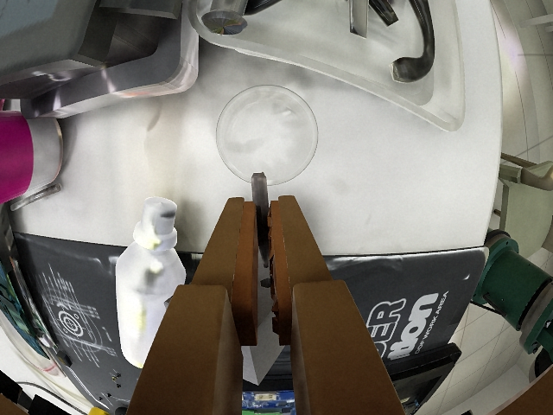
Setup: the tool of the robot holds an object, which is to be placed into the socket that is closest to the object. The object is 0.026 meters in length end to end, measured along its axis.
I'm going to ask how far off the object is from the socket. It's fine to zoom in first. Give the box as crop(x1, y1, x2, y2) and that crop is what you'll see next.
crop(150, 160, 360, 370)
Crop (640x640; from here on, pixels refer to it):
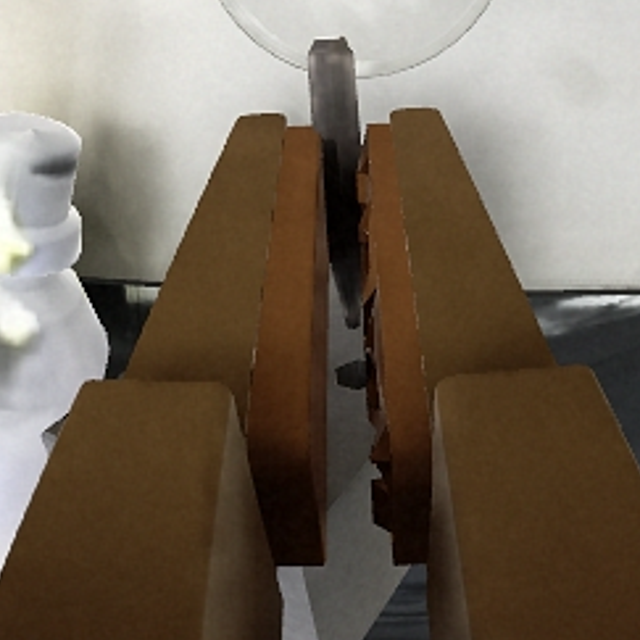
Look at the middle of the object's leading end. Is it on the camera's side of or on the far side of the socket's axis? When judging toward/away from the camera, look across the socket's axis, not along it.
camera's side
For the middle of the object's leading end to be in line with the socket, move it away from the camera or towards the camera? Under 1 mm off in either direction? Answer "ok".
away
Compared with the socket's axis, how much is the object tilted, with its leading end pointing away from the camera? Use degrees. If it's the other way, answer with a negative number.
-4.3
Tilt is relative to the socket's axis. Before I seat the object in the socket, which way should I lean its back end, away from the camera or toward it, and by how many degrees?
Toward the camera, by 4.3 degrees.
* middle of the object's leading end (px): (353,325)
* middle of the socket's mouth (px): (358,374)
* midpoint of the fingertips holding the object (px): (341,182)
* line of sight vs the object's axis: 62.9°
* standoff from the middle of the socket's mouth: 9 mm
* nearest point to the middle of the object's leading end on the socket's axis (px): (350,297)
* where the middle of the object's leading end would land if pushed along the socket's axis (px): (361,405)
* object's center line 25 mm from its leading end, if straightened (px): (328,56)
